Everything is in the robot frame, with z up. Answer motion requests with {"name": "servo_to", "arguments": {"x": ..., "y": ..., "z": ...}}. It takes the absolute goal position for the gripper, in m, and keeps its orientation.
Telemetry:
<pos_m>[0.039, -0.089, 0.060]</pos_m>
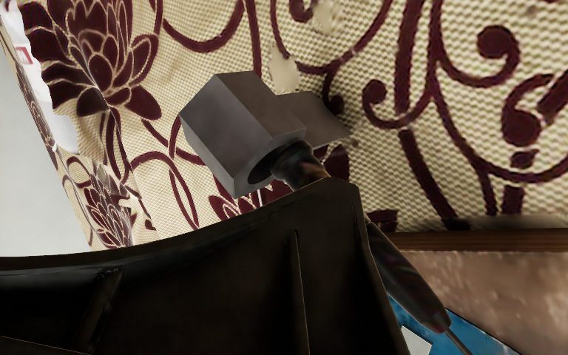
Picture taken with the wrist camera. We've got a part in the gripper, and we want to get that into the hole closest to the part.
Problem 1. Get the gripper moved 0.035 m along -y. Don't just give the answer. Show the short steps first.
Now at [0.039, -0.089, 0.060]
Move by [0.000, -0.035, 0.000]
x: 0.039 + 0.000 = 0.039
y: -0.089 - 0.035 = -0.124
z: 0.060 + 0.000 = 0.060
Final answer: {"name": "servo_to", "arguments": {"x": 0.039, "y": -0.124, "z": 0.060}}
